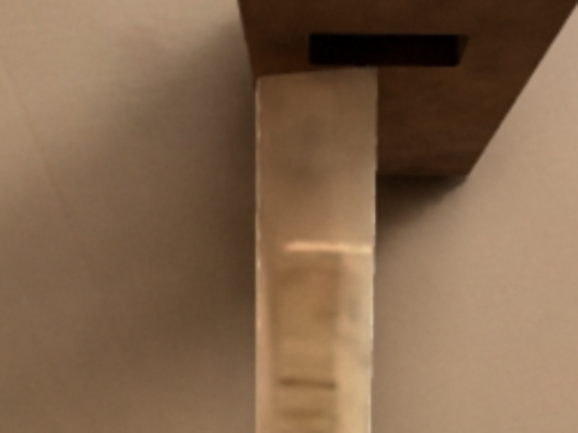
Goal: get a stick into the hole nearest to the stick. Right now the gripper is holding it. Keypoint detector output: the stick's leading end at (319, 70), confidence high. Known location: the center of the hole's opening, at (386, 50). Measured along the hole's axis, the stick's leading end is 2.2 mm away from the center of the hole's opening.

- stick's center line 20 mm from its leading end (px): (320, 213)
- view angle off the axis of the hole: 62 degrees
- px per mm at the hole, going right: 7.4
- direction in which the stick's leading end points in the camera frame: [-0.01, -1.00, 0.10]
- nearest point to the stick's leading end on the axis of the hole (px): (386, 65)
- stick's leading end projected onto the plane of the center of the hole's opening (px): (319, 55)

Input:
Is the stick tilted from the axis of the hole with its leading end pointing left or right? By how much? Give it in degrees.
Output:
0 degrees

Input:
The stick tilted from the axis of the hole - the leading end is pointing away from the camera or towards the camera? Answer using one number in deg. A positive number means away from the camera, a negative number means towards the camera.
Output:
-6

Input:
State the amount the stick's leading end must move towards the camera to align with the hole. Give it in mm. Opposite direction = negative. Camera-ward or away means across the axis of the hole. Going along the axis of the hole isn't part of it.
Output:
1.2

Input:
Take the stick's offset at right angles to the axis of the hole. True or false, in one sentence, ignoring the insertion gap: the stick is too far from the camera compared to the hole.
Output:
True, it is too far from the camera.
